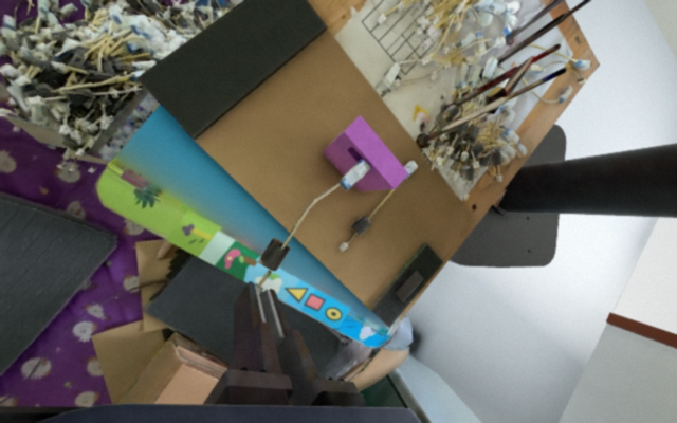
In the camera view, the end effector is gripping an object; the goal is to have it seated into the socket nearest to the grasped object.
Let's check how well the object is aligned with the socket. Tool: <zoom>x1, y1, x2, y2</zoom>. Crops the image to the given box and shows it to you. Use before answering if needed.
<zoom>320, 120, 430, 230</zoom>
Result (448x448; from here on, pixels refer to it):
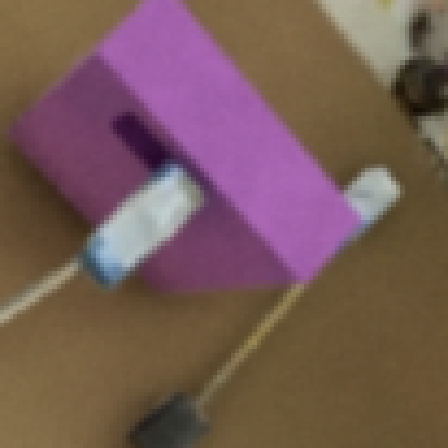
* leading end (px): (182, 182)
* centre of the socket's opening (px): (145, 147)
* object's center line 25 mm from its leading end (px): (107, 264)
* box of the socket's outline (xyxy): [107, 109, 186, 181]
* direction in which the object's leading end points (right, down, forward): [0.66, -0.74, 0.16]
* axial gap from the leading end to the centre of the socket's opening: 2.0 mm
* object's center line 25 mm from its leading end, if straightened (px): (106, 264)
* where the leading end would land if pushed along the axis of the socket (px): (188, 175)
